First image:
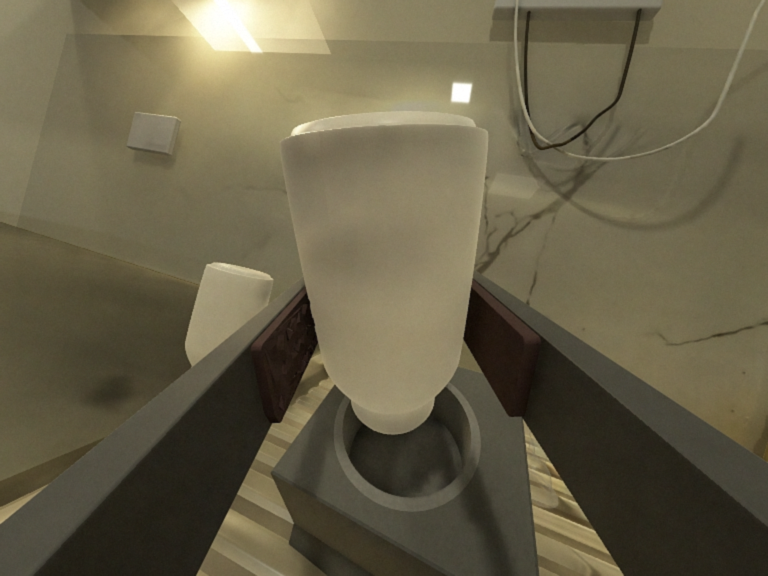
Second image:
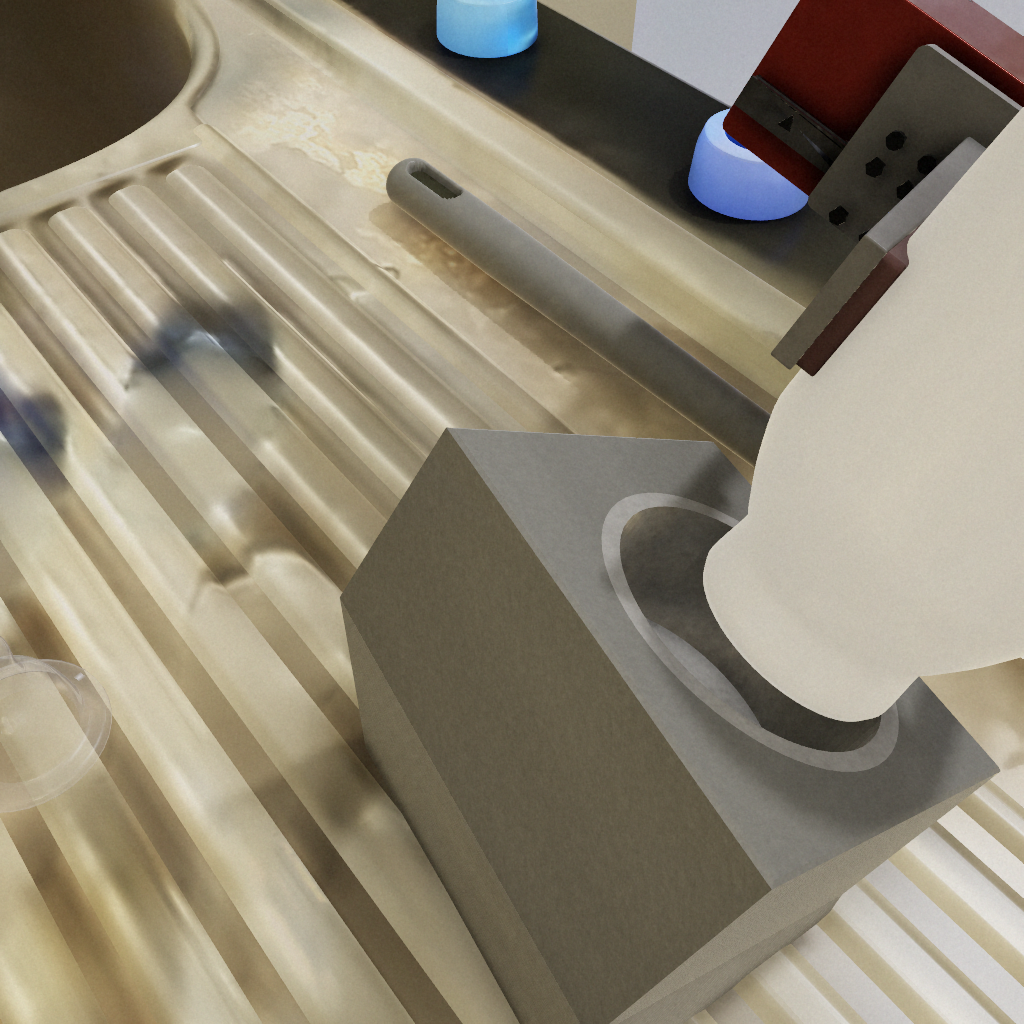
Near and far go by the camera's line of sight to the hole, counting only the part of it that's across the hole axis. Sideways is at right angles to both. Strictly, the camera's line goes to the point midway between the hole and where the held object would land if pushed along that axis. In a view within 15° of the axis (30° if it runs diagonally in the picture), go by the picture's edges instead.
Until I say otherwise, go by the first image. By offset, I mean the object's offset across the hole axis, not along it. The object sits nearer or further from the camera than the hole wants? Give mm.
Further, 7 mm.
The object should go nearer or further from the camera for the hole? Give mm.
Nearer, 7 mm.
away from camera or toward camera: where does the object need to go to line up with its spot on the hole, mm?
toward camera, 7 mm
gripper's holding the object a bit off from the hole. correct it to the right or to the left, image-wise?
to the right
